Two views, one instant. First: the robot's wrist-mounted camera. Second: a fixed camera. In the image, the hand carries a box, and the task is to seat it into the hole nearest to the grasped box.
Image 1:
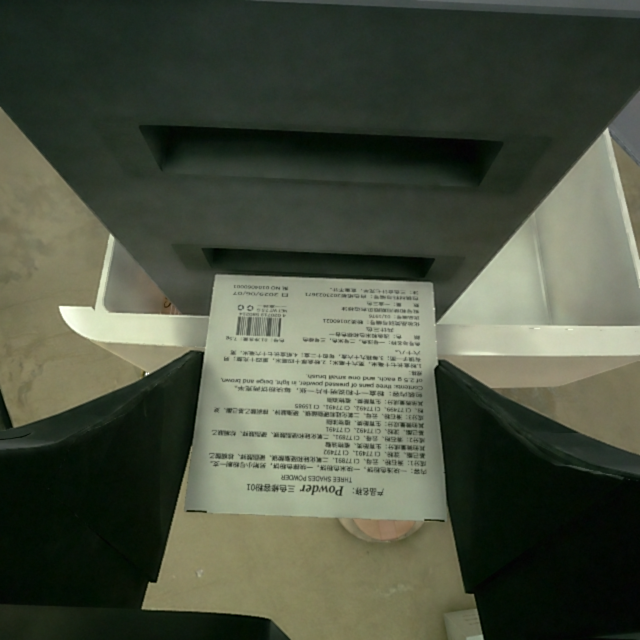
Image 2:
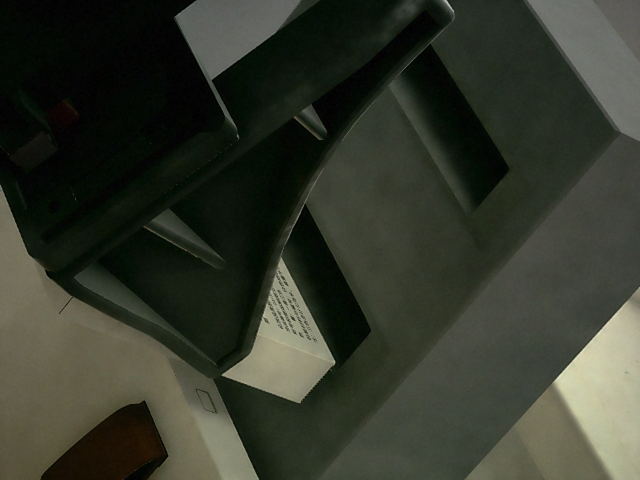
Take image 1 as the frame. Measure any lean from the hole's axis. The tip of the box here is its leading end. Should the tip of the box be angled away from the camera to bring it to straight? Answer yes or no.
no
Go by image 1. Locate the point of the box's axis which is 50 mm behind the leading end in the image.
(318, 424)
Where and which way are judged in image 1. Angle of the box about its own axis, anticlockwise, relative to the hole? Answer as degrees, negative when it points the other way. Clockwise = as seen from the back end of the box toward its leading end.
0
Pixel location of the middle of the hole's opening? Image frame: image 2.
(300, 251)
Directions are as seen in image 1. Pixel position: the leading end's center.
(323, 286)
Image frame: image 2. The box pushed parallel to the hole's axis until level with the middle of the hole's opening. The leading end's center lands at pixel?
(279, 286)
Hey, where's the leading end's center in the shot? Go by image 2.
(267, 282)
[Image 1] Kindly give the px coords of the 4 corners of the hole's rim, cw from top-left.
(200, 247), (436, 257), (424, 277), (211, 268)
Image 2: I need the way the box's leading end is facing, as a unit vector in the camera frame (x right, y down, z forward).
[0.71, 0.30, 0.63]
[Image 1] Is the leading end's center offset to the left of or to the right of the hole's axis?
right
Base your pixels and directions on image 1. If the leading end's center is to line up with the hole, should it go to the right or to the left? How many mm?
left, 2.4 mm
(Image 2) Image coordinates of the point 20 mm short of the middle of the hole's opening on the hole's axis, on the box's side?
(242, 228)
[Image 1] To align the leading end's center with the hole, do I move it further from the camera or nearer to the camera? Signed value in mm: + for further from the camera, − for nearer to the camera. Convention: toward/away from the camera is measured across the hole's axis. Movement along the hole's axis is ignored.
-10.8
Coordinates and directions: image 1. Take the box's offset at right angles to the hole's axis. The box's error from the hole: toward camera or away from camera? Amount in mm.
Away from camera, 10.8 mm.
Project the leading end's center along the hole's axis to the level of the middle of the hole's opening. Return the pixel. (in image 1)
(324, 276)
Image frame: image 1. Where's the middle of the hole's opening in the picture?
(318, 263)
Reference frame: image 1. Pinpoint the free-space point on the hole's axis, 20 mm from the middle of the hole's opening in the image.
(315, 317)
